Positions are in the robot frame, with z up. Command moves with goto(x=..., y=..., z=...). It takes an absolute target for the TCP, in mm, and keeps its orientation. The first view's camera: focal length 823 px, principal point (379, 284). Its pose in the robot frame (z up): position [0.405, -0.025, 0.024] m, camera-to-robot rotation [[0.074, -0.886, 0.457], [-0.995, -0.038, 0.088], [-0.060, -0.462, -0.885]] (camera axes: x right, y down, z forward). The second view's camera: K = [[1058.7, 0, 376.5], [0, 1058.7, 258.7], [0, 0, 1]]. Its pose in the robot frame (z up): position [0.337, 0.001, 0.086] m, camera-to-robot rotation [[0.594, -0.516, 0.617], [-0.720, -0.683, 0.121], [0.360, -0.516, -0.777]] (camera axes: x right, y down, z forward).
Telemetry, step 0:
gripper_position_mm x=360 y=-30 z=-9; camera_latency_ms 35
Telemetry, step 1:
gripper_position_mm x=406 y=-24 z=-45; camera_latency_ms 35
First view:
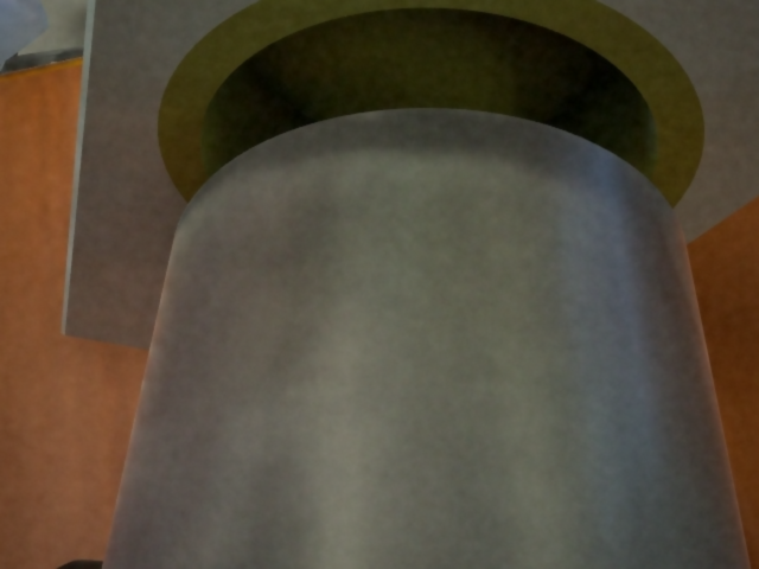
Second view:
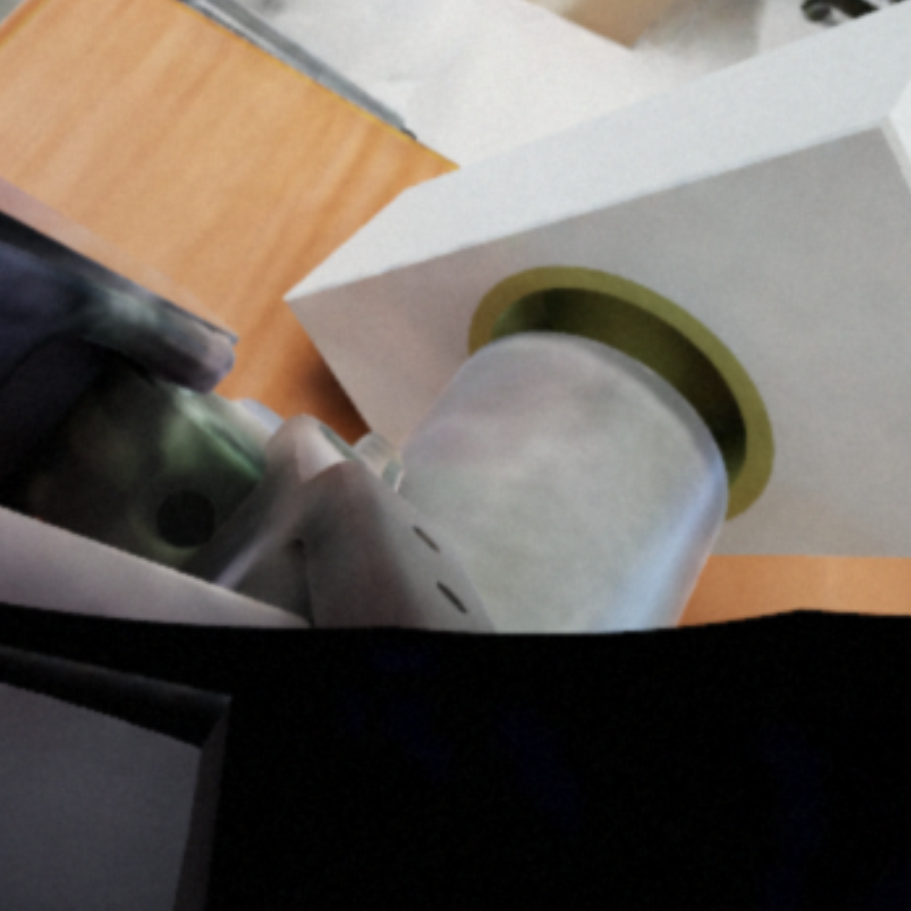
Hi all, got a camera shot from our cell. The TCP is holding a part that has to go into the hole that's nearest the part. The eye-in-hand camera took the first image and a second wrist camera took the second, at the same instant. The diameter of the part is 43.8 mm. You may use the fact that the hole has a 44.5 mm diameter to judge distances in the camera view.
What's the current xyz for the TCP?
x=406 y=-24 z=-45
